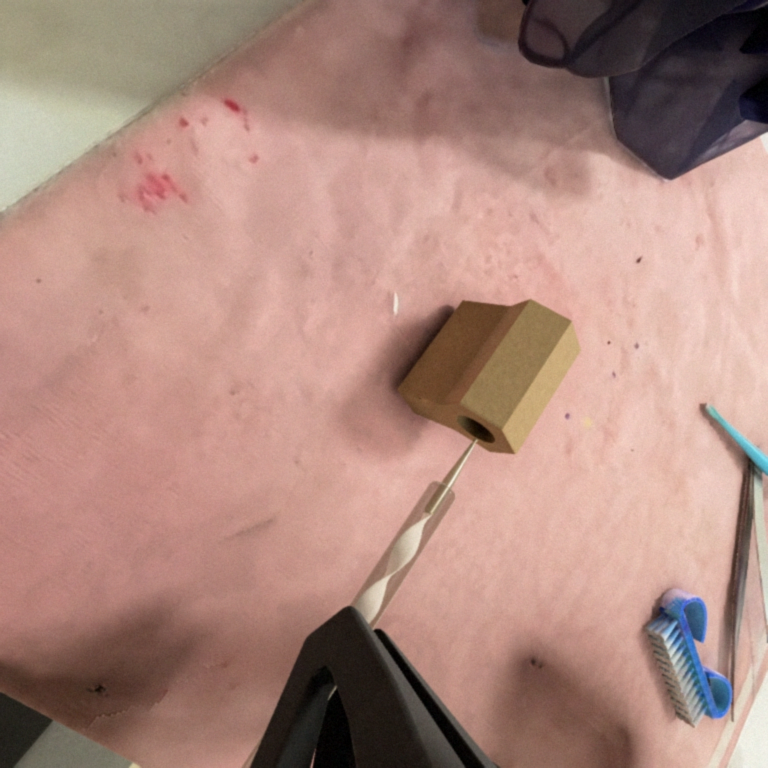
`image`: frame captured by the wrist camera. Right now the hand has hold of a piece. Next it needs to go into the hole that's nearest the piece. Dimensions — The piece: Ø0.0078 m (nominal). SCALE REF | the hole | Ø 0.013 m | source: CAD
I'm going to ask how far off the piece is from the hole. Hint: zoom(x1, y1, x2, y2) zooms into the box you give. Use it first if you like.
zoom(420, 340, 590, 510)
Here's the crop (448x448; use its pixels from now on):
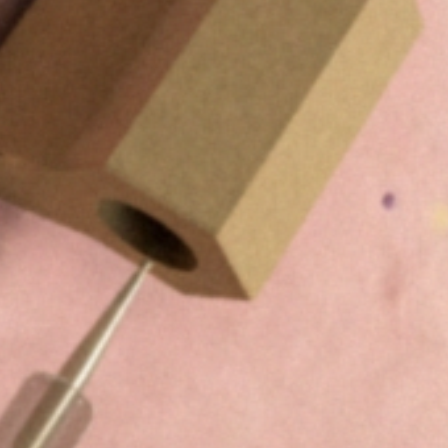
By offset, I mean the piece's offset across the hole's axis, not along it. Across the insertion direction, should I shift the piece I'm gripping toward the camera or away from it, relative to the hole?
I should shift it away from the camera.
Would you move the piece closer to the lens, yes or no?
No
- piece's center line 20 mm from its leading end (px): [46, 417]
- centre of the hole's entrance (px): [146, 235]
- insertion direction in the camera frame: [0.57, -0.77, 0.29]
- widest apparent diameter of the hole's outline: 119 px
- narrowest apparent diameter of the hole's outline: 37 px
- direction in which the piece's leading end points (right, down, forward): [0.57, -0.74, 0.36]
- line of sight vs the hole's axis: 71.6 degrees
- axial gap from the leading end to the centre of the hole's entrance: 0.005 m
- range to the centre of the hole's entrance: 15.6 cm
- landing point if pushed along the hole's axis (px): [174, 221]
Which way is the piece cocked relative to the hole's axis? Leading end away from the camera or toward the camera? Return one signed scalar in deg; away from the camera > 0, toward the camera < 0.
+4.2
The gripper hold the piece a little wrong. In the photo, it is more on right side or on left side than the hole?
Right side
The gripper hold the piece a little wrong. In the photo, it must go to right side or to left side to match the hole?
Left side
